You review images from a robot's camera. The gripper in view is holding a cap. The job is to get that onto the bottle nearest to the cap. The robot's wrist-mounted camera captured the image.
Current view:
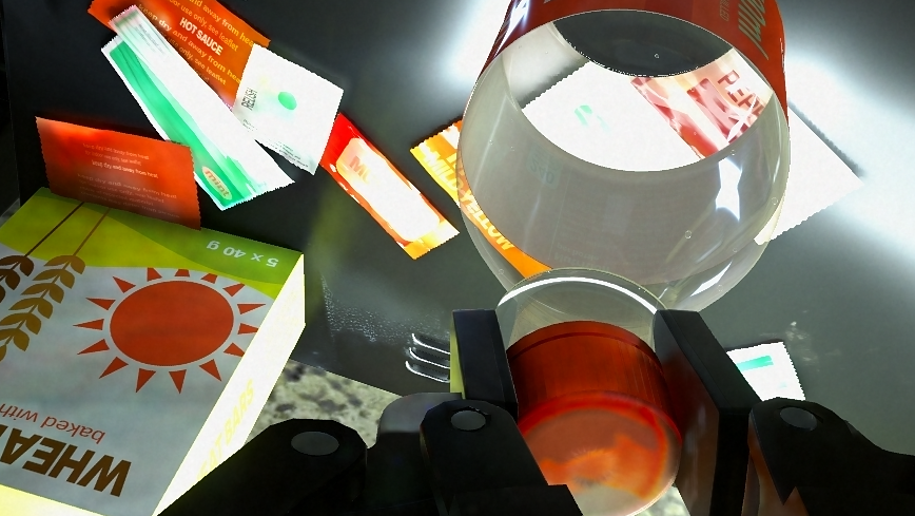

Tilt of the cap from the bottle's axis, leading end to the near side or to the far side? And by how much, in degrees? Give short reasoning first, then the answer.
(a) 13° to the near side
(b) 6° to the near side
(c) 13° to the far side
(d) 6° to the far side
Leading end at x=575, y=391
10 mm back along its center line: x=583, y=434
If it were straight, that would be at x=567, y=437
The difference has a component of 4.8 px to the near side
At about 4.21 px/mm, that's 4.8 / 4.21 = 1.1 mm
Its back end leans asin(1.1 / 10) = 6° that way, so its leading end points to the far side
So: d
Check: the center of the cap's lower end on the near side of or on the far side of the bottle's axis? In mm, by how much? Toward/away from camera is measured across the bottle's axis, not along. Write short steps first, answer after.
Leading end at x=575, y=391, bottle at x=583, y=346
Gap along the axis ≈ 10.4 mm
Pushed straight on, it lands at x=582, y=348
Its miss has a component of 1.7 px to the far side
Scale that way ≈ 4.14 px/mm
Offset = 1.7 / 4.14 = 0.4 mm
So: far side, 0.4 mm
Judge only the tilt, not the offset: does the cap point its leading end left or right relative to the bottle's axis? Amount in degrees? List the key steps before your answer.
Leading end at x=575, y=391
10 mm back along its center line: x=583, y=434
If it were straight, that would be at x=567, y=437
The difference has a component of 15.5 px right
At about 6.46 px/mm, that's 15.5 / 6.46 = 2.4 mm
Its back end leans asin(2.4 / 10) = 14° that way, so its leading end points left
So: left, 14°
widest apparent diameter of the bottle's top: 193 px
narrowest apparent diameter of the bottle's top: 137 px
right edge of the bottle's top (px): x=680, y=365
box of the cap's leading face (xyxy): [486, 320, 664, 456]
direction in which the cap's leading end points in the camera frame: [0.01, -0.53, 0.85]
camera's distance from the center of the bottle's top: 17.2 cm
